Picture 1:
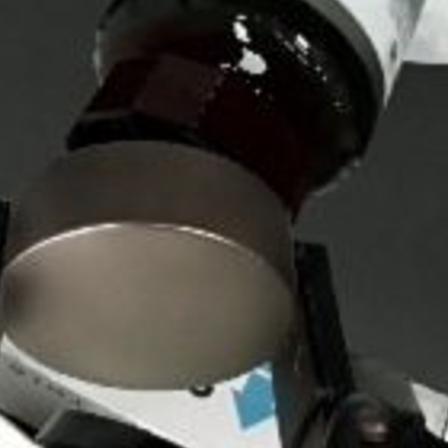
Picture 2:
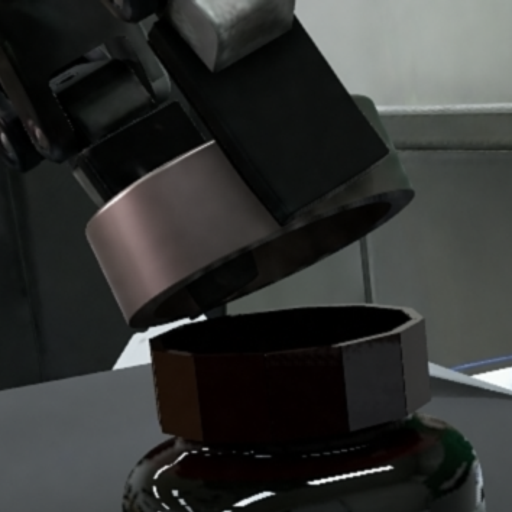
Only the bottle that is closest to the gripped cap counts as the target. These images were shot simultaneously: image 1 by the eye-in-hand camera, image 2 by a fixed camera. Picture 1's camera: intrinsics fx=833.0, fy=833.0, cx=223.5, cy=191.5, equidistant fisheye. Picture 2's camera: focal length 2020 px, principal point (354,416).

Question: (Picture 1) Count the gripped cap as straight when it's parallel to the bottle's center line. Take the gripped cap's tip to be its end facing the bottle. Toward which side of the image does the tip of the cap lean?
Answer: Left
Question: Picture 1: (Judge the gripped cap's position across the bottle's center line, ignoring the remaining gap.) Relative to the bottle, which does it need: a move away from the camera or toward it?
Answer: away
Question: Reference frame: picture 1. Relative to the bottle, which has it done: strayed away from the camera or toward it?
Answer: toward
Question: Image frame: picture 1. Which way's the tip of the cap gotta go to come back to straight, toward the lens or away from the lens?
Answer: Toward
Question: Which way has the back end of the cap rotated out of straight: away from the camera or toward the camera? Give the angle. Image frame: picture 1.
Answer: Toward the camera, 15°
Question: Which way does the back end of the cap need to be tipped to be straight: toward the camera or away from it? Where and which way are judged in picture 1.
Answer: The back end needs to be tipped away from the camera.
